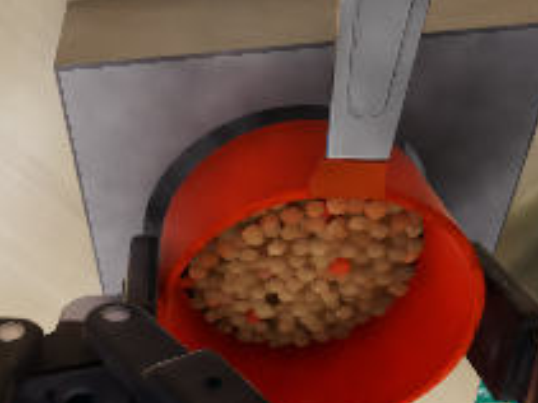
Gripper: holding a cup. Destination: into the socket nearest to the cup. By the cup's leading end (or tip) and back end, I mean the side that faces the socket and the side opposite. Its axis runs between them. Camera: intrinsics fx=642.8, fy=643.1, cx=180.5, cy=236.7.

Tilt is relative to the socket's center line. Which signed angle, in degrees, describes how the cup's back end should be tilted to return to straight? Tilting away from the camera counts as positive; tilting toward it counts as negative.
+7°
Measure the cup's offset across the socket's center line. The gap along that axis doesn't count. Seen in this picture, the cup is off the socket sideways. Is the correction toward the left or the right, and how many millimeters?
Toward the left, 1.8 mm
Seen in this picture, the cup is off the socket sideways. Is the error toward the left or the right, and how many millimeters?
Toward the right, 1.8 mm
